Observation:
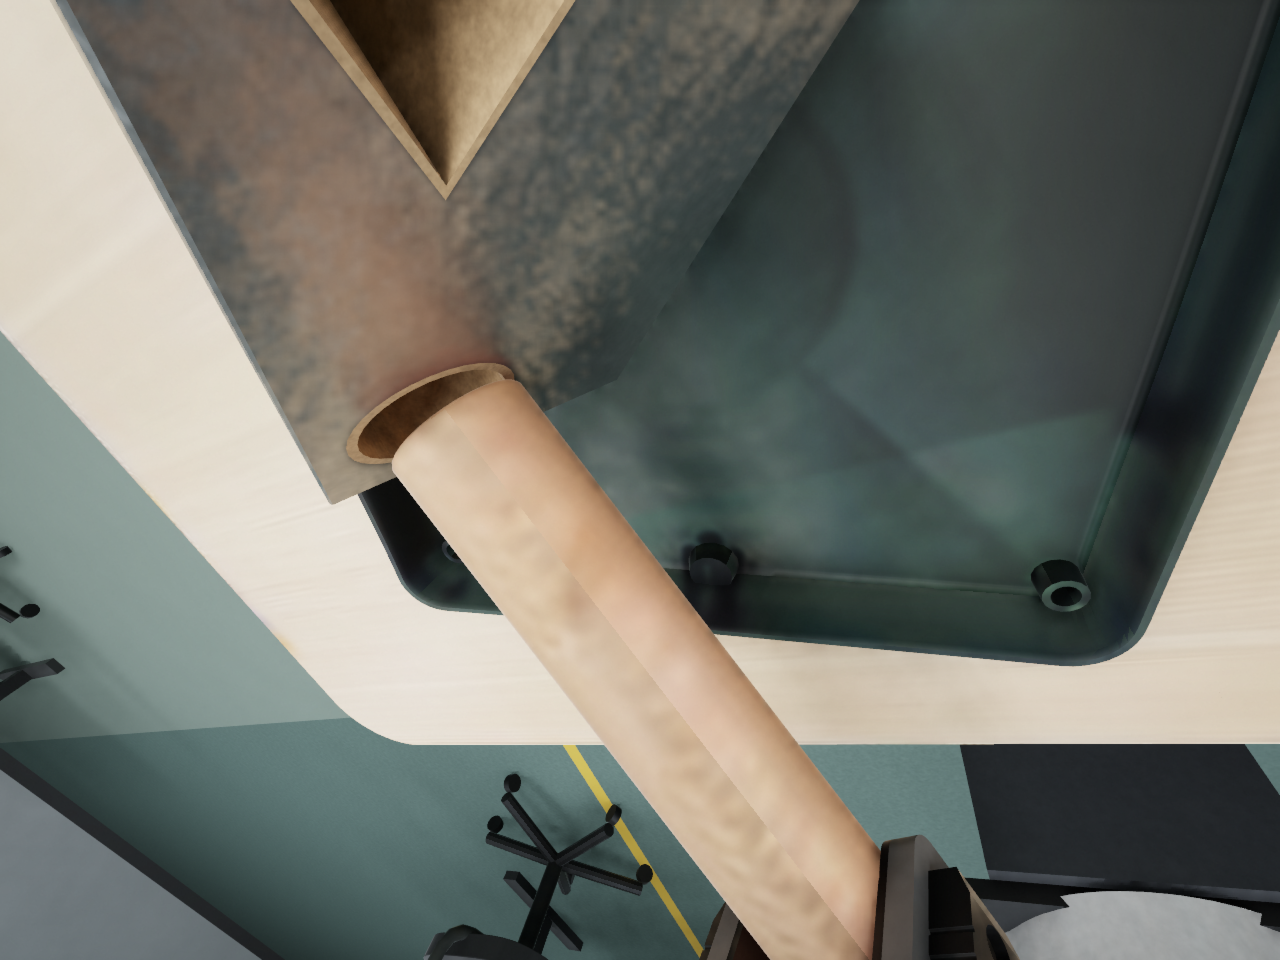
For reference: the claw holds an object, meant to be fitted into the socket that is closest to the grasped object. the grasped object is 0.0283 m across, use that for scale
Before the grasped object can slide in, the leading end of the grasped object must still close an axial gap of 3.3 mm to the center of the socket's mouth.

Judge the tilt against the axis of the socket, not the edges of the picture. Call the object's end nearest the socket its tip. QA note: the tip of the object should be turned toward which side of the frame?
Right

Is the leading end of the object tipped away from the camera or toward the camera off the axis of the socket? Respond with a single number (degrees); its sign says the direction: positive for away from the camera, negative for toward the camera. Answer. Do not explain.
-5

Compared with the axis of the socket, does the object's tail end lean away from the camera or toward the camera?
away
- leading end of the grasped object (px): [456, 423]
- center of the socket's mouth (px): [436, 416]
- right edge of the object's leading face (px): [518, 382]
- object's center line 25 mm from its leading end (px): [538, 529]
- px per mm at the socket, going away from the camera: 2.0
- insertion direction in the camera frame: [-0.53, -0.84, 0.10]
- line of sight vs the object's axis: 75 degrees
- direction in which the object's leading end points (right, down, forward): [-0.61, -0.79, -0.01]
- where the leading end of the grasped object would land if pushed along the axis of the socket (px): [448, 409]
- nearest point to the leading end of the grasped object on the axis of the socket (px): [444, 430]
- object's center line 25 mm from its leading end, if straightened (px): [524, 537]
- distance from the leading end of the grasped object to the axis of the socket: 2.5 mm
